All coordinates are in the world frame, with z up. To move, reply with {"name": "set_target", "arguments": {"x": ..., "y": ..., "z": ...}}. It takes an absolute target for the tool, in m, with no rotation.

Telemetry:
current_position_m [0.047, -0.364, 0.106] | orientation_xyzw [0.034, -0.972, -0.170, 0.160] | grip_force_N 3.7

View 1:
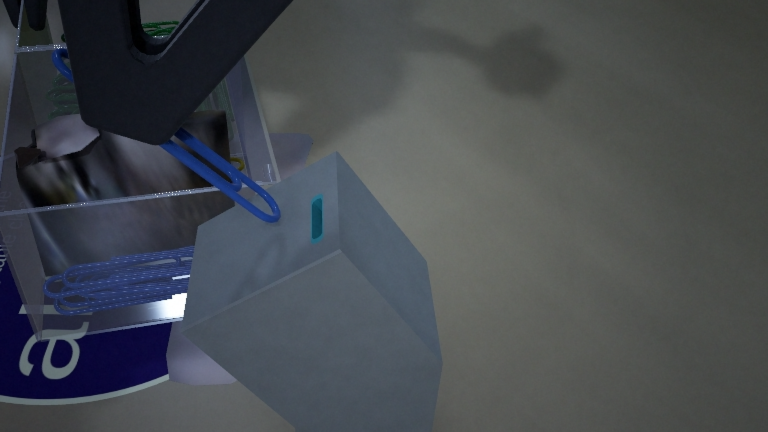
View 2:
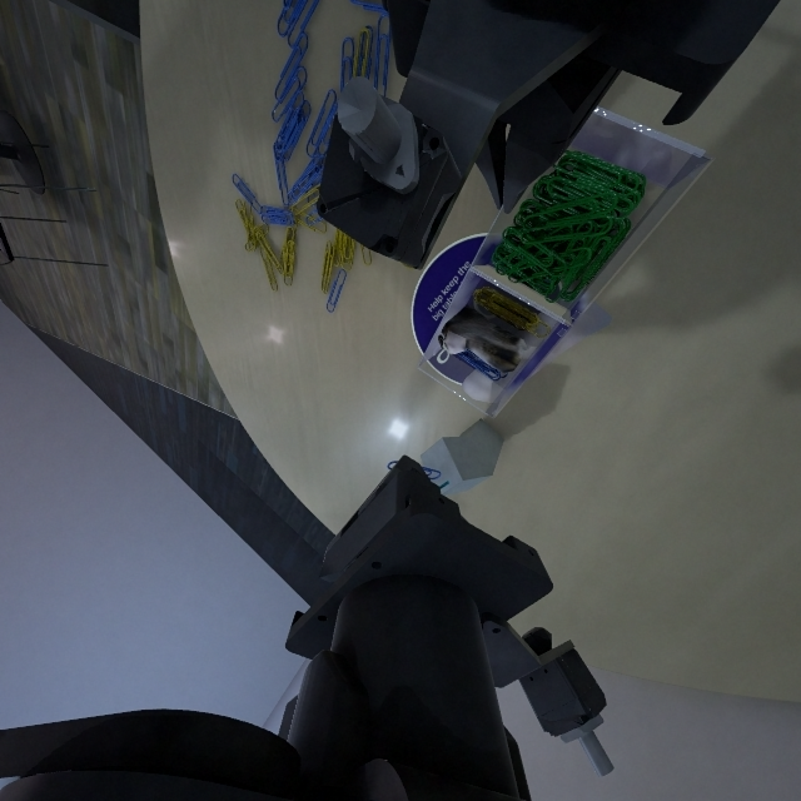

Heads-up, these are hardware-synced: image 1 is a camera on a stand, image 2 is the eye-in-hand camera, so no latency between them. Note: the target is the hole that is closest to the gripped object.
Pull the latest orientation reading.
[0.034, -0.972, -0.170, 0.160]
